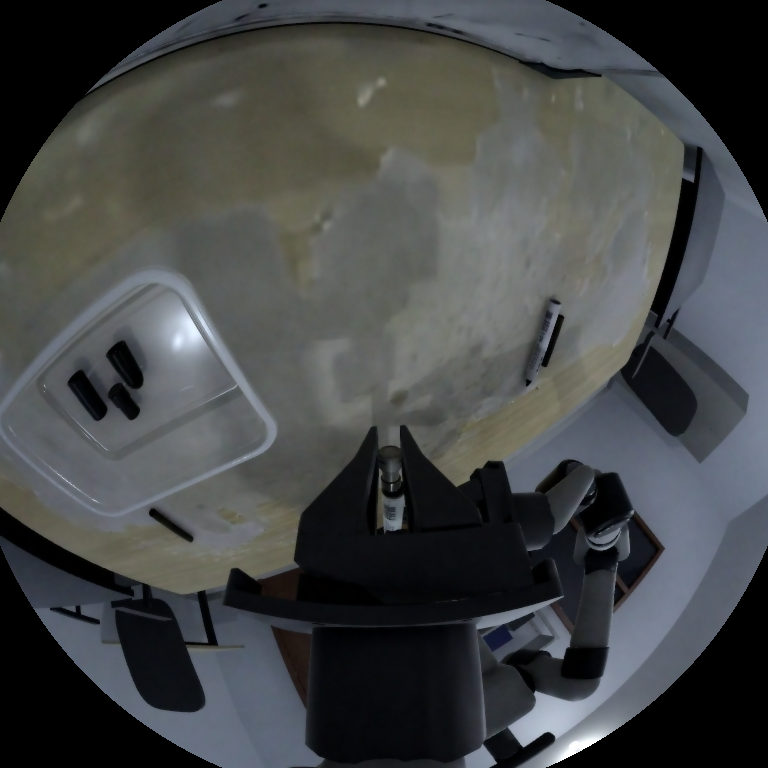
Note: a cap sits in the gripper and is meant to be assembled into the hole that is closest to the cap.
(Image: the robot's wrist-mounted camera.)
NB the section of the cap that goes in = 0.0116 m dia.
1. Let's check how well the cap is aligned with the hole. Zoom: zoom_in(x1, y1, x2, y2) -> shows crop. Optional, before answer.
zoom_in(340, 430, 440, 530)
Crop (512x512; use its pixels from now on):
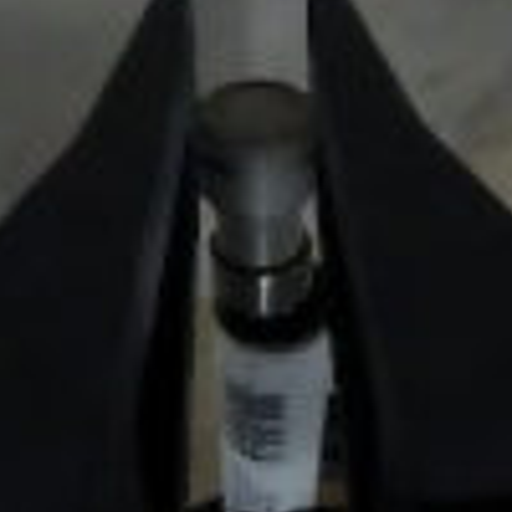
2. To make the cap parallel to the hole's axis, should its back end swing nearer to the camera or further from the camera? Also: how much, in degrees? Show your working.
If it were straight, the cap would be seen about 28° from end-on
It's seen about 49° from end-on
Its back end leans 49 - 28 = 21° further from the camera, so its leading end points nearer to the camera
Answer: Nearer, 21 deg
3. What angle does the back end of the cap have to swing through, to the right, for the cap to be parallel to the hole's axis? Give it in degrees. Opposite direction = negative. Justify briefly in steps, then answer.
Leading end at (261, 283)
20 mm back along its center line: (257, 143)
If it were straight, that would be at (261, 194)
The difference has a component of 5.2 px to the left
At about 9.54 px/mm, that's 5.2 / 9.54 = 0.5 mm
Its back end leans asin(0.5 / 20) = 1° that way, so its leading end points to the right
Answer: 1
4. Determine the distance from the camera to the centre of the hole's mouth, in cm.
17.5 cm
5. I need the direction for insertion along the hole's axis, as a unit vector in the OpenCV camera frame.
[0.02, 0.74, 0.67]
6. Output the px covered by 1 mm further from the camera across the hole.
7.5
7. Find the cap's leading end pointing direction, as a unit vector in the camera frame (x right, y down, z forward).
[0.03, 0.93, 0.36]
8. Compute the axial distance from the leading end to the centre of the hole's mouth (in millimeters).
4.7 mm
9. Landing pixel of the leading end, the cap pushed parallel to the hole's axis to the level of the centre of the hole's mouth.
(261, 301)
